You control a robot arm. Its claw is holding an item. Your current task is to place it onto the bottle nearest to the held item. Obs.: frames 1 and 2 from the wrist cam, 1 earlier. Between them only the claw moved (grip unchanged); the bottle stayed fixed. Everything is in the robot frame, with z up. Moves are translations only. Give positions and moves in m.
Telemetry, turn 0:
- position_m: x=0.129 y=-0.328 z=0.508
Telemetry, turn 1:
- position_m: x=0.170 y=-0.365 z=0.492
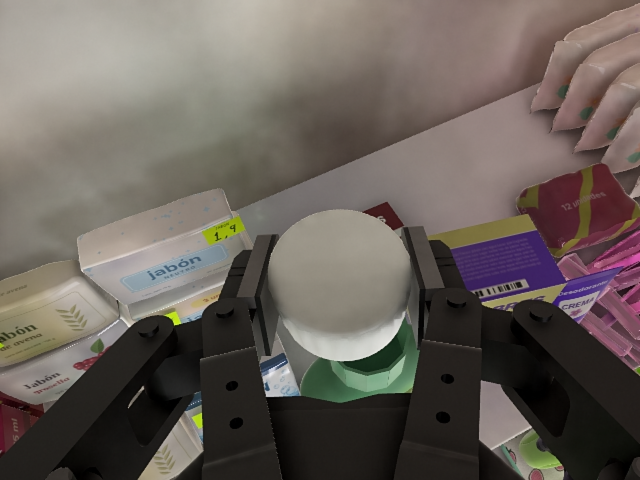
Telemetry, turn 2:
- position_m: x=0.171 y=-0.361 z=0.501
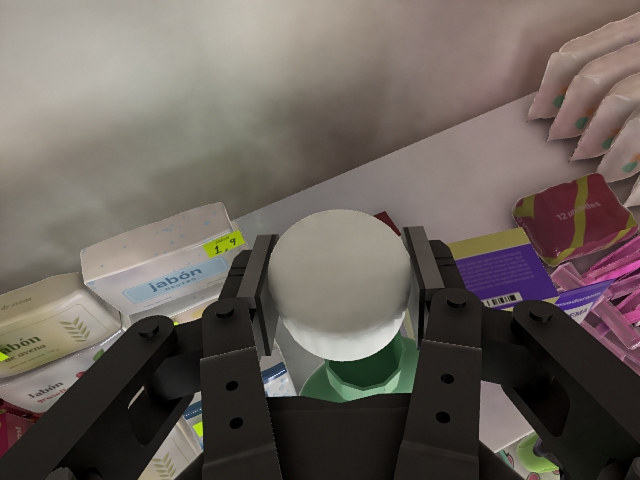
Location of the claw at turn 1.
x=0.170 y=-0.365 z=0.492
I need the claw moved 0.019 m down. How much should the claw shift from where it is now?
x=0.000 y=0.000 z=-0.019
